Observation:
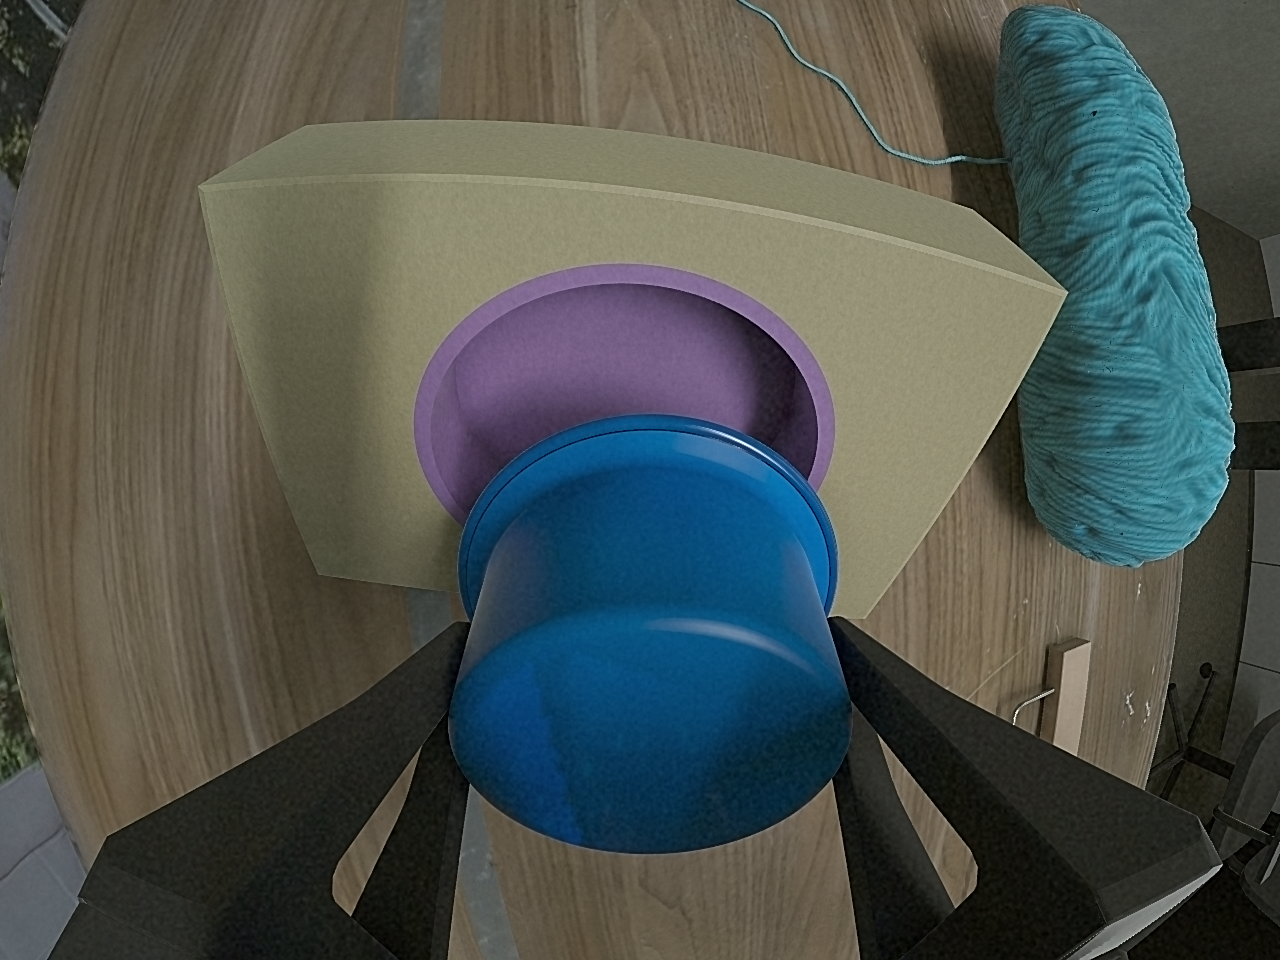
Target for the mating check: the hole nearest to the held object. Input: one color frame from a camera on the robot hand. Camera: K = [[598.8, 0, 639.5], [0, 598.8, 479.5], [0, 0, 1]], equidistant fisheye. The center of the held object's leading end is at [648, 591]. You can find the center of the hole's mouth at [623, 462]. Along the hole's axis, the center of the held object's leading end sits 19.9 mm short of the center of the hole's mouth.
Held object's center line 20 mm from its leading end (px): [649, 657]
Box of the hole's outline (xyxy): [432, 284, 817, 577]
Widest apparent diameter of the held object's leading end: 376 px
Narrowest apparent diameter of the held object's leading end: 301 px
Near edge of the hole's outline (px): [620, 283]
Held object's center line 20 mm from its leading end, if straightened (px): [649, 675]
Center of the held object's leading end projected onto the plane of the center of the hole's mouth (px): [647, 522]
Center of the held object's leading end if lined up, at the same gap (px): [622, 533]
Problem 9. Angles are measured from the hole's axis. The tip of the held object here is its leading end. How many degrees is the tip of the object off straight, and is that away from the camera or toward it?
17.2°, away from the camera
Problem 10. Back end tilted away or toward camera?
toward
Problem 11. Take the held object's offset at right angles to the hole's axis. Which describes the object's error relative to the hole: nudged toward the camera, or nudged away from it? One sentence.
It's nudged away from the camera.
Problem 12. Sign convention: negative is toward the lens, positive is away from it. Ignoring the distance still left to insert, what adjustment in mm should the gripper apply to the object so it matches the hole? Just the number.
-19.4
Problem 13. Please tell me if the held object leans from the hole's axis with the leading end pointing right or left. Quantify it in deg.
Right, 0.4 degrees
